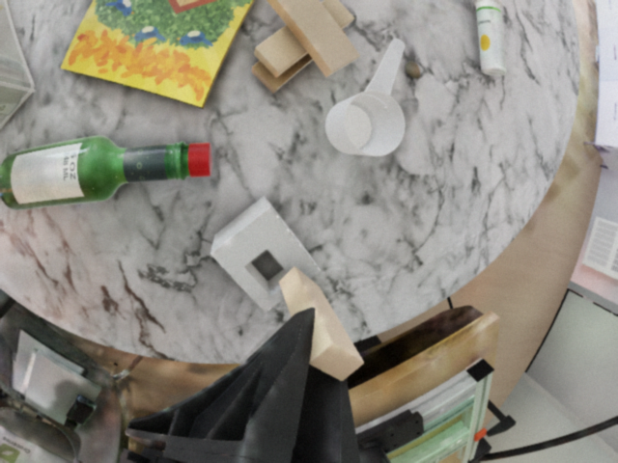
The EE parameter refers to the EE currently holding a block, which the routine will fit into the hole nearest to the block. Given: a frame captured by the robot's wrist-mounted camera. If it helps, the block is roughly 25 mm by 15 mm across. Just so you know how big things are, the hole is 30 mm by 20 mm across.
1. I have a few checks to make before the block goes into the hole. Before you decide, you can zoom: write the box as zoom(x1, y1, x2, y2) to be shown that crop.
zoom(230, 210, 410, 390)
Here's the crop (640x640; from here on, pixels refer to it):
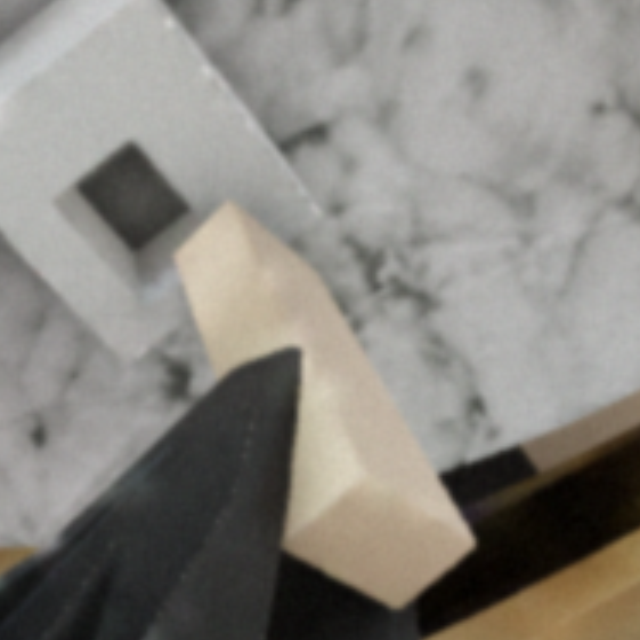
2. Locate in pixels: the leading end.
[246, 263]
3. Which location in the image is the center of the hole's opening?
[139, 225]
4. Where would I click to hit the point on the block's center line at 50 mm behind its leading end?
[326, 430]
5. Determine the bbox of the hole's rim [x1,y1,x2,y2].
[49, 137, 225, 307]
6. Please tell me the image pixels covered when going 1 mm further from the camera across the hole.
4.7
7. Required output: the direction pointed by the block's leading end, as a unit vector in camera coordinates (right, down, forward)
[-0.26, -0.33, 0.91]
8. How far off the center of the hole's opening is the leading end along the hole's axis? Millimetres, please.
13.2 mm
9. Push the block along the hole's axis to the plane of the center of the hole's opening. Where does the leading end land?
[233, 234]
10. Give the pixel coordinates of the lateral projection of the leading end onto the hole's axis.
[146, 255]
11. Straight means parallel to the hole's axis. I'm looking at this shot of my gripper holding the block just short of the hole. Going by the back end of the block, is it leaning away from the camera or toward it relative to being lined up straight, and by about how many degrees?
Away from the camera, 4.2°
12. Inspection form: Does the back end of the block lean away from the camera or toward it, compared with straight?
The back end leans 4.2° away from the camera.
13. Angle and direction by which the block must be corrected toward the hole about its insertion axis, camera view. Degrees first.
8.6° clockwise
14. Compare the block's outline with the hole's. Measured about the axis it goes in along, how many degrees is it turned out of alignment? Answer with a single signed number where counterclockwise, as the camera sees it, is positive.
+8.6 degrees
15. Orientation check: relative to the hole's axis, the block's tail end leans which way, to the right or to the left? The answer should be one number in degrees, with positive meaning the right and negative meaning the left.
0.5
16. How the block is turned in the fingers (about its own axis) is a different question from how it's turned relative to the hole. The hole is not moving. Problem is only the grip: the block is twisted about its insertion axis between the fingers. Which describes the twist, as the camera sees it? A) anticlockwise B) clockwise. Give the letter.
A
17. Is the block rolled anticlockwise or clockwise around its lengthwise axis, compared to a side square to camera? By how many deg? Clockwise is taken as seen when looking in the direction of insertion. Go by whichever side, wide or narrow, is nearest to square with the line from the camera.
Anticlockwise, 22.4°
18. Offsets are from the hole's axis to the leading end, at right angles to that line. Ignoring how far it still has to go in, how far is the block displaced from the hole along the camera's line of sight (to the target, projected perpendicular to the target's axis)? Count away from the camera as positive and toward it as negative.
+8.6 mm
